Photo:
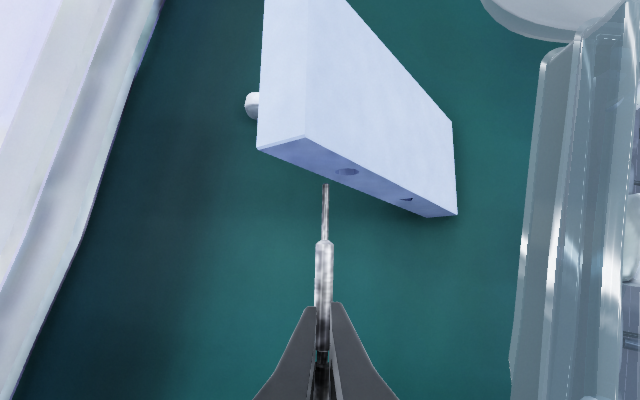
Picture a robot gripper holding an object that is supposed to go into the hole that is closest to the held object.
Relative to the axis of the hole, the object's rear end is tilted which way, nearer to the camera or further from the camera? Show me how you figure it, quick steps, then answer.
Leading end at (325, 183)
50 mm back along its center line: (322, 345)
If it were straight, that would be at (323, 351)
The difference has a component of 4.2 px further from the camera
At about 0.62 px/mm, that's 4.2 / 0.62 = 6.8 mm
Its rear end leans asin(6.8 / 50) = 8° that way, so its leading end points nearer to the camera
=> Further
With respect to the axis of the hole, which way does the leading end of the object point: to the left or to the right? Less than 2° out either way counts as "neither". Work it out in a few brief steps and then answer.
Leading end at (325, 183)
50 mm back along its center line: (322, 345)
If it were straight, that would be at (323, 351)
The difference has a component of 1.8 px to the left
At about 3.37 px/mm, that's 1.8 / 3.37 = 0.5 mm
Its rear end leans asin(0.5 / 50) = 1° that way, so its leading end points to the right
=> neither
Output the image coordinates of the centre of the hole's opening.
(347, 171)
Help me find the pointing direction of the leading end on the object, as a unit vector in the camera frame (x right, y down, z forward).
[0.02, -1.00, 0.08]
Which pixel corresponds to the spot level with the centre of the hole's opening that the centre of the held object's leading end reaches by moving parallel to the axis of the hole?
(326, 173)
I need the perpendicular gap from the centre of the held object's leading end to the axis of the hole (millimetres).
6.9 mm
